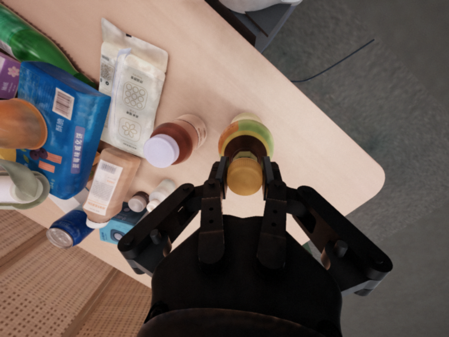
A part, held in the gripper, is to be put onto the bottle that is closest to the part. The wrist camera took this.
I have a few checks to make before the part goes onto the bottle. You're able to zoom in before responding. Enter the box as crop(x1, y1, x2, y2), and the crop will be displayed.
crop(190, 140, 290, 240)
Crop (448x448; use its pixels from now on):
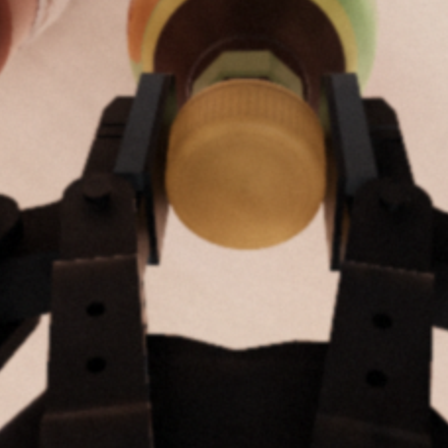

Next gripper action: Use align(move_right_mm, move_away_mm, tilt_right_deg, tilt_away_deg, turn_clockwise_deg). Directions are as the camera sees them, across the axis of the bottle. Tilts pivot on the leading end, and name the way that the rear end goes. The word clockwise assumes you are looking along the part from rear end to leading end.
align(0.0, -0.3, 0, -6, 0)

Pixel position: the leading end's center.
x=246, y=145

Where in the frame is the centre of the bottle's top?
x=246, y=123

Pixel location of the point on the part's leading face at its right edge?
x=324, y=147

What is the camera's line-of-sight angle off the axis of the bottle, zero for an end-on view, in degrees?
23.4°

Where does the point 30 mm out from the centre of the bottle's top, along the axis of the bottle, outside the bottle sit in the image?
x=244, y=187

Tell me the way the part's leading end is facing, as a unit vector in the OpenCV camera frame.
[0.12, -0.50, 0.86]

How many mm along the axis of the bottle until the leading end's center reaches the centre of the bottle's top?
10.7 mm

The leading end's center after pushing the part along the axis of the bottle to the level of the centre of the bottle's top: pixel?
x=246, y=124

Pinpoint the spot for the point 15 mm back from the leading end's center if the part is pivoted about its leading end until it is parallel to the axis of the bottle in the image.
x=245, y=178
